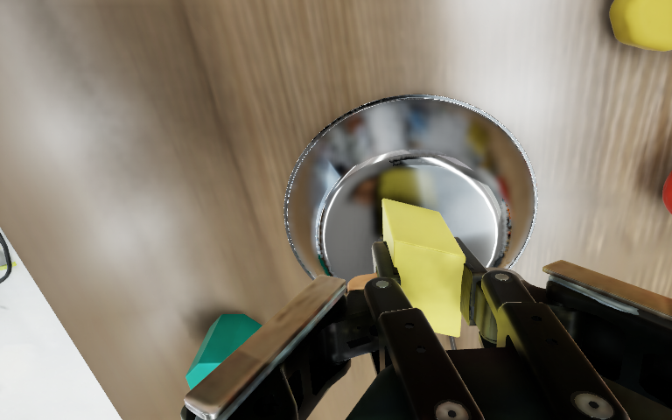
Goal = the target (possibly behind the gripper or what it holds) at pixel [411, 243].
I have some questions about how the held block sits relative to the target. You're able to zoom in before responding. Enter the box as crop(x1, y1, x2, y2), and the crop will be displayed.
crop(240, 60, 570, 390)
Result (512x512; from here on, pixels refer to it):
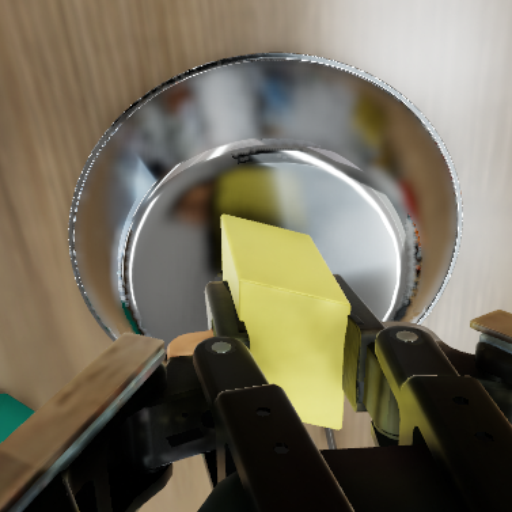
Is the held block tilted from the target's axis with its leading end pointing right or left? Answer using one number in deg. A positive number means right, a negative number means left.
-4
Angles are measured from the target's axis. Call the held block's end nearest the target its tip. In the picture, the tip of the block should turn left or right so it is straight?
right
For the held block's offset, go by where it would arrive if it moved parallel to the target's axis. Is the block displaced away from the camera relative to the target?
No
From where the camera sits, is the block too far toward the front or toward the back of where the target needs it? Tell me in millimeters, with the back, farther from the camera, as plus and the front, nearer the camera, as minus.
-4.0 mm
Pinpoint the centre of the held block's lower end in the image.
(265, 280)
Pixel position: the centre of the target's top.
(266, 284)
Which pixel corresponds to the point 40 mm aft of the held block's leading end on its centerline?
(293, 359)
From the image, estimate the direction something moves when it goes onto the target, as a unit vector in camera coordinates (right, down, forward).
[0.07, -0.45, 0.89]
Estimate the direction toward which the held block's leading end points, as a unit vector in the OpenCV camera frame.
[0.01, -0.42, 0.91]
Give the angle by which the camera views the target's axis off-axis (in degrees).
33°
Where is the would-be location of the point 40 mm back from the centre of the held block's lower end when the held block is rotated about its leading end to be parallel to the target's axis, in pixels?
(283, 364)
